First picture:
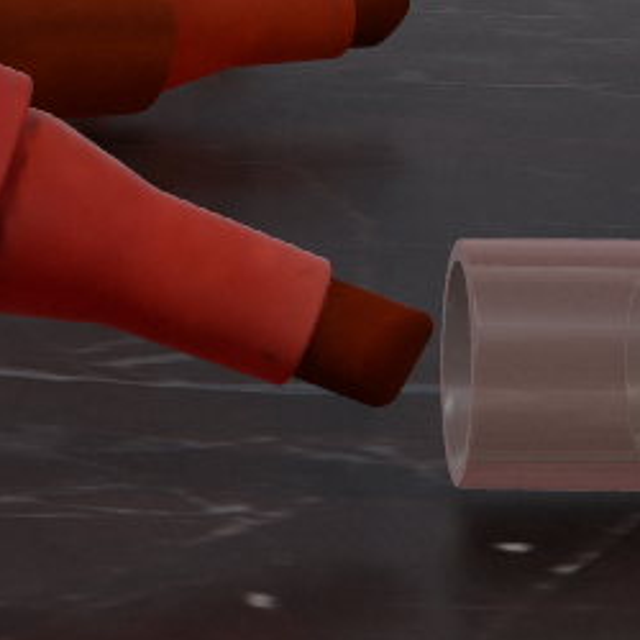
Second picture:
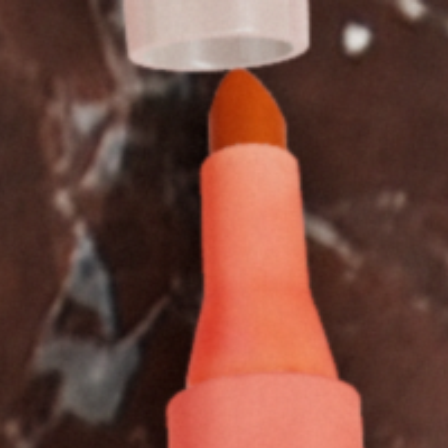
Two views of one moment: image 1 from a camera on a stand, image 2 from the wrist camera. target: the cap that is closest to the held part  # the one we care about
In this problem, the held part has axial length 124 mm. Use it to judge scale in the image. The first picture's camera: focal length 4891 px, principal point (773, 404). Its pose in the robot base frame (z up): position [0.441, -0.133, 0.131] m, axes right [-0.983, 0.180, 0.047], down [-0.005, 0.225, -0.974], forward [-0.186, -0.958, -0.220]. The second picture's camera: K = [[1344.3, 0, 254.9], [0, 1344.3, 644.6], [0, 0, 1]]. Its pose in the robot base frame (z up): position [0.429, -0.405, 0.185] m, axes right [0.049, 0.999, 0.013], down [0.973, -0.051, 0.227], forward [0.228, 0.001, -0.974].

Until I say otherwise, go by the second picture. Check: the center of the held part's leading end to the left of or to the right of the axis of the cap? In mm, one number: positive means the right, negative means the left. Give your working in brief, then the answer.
Leading end at (244, 83), cap at (218, 53)
Gap along the axis ≈ 2.4 mm
Pushed straight in, it lands at (242, 51)
Its miss has a component of 23.8 px to the right
Scale that way ≈ 12.68 px/mm
Offset = 23.8 / 12.68 = 1.9 mm
Answer: +1.9
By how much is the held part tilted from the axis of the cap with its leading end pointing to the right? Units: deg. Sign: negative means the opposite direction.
0
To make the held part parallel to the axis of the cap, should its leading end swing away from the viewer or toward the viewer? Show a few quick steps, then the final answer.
If it were straight, the held part would be seen about 80° from end-on
It's seen about 60° from end-on
Its tail end leans 80 - 60 = 20° toward the viewer, so its leading end points away from the viewer
Answer: Toward
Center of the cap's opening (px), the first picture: (456, 363)
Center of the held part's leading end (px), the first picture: (419, 367)
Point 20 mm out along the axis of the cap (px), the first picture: (104, 362)
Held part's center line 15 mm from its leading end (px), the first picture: (173, 272)
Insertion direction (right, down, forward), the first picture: [0.98, 0.00, 0.20]
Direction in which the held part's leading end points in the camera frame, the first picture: [0.90, 0.35, 0.26]
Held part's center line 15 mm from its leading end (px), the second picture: (254, 263)
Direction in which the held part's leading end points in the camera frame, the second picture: [-0.06, -0.99, 0.13]
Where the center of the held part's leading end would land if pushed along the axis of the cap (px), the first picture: (461, 367)
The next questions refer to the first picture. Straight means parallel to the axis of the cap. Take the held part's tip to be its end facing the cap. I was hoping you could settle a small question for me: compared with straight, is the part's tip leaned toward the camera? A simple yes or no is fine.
No
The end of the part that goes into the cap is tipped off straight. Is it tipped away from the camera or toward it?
away
